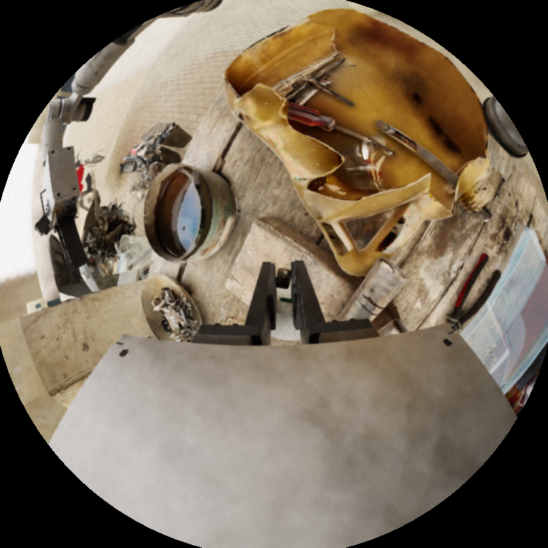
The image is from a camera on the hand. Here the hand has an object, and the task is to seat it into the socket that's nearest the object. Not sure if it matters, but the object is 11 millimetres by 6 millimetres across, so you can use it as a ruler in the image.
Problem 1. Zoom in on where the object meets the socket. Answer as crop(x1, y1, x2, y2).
crop(220, 250, 320, 350)
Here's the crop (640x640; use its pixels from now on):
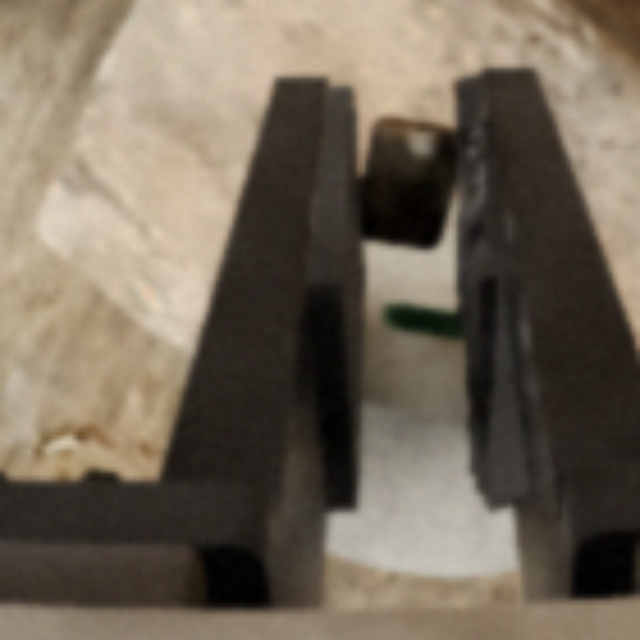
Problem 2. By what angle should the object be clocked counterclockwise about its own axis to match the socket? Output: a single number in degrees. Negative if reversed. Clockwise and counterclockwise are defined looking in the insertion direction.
-1.4
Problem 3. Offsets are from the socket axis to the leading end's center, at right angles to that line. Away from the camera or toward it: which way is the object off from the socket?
toward
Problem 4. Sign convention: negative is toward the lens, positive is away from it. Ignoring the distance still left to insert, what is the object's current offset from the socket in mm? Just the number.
-2.5
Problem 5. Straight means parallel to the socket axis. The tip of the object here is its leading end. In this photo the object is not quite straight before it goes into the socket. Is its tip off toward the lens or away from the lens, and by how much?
Away from the lens, 10.9°
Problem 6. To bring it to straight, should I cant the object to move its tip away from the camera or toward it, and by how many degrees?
Tip toward the camera, 10.9°
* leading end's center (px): [395, 239]
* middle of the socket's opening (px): [437, 322]
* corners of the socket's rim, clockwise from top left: [388, 302], [483, 317], [488, 342], [389, 327]
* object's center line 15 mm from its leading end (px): [419, 133]
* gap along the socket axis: 11.1 mm
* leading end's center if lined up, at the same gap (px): [454, 243]
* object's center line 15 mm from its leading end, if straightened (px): [417, 124]
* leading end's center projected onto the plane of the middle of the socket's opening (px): [380, 319]
